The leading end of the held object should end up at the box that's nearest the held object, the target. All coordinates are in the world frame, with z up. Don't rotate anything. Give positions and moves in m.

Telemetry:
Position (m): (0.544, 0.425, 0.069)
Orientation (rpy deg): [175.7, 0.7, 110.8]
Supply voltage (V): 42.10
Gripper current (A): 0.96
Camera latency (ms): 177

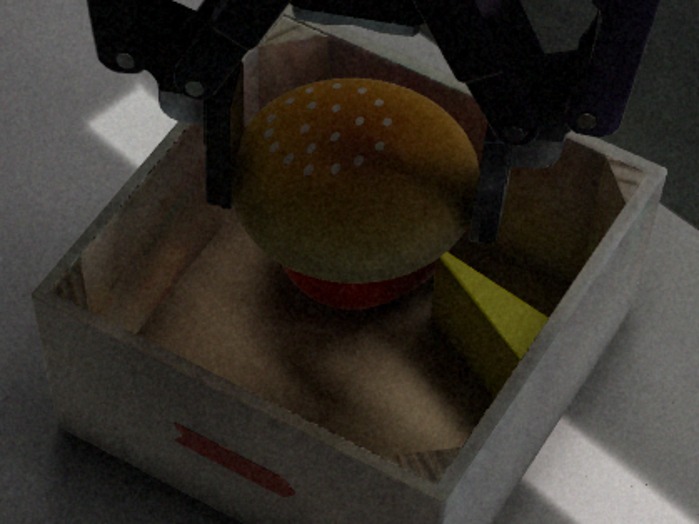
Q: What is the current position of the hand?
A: (0.544, 0.425, 0.069)

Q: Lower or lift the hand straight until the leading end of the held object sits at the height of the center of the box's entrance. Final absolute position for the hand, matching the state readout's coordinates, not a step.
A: (0.544, 0.425, 0.058)
